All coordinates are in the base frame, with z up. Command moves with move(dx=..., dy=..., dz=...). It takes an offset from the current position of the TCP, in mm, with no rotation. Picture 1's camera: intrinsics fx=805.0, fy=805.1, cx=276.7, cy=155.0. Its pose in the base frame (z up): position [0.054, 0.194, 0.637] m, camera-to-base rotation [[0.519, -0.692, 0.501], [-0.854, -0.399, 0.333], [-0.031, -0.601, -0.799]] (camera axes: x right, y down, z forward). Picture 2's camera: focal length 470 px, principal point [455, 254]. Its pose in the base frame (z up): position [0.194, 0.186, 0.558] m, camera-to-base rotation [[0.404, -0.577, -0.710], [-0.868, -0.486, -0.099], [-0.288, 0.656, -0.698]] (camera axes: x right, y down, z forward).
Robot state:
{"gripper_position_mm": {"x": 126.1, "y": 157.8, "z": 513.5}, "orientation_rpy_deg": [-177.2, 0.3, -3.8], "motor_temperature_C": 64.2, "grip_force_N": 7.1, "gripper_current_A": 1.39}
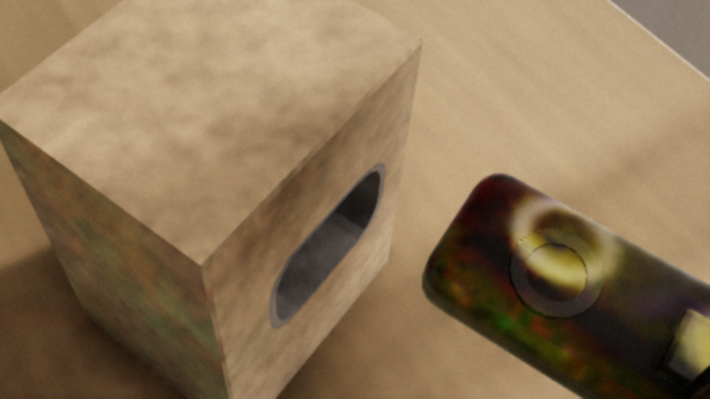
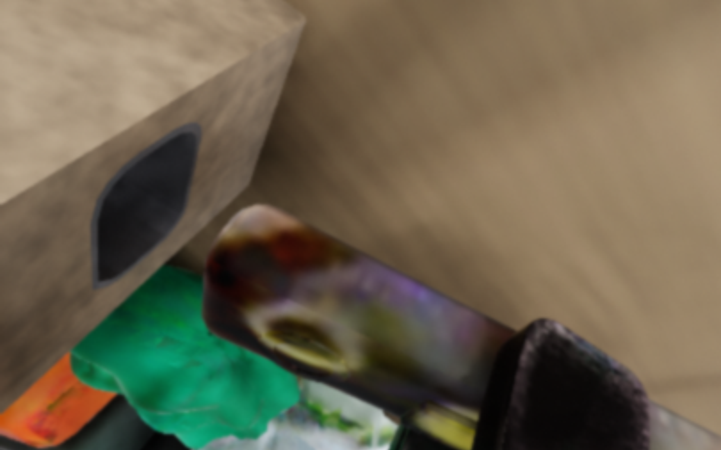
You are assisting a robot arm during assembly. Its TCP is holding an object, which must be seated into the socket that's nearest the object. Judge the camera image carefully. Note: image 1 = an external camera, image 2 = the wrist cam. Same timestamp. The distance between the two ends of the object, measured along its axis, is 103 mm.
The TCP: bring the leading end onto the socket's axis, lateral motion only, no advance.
move(dx=-11.4, dy=1.5, dz=-7.9)
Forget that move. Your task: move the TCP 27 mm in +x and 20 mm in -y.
move(dx=27.0, dy=-20.0, dz=0.0)
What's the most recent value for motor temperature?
64.2 C
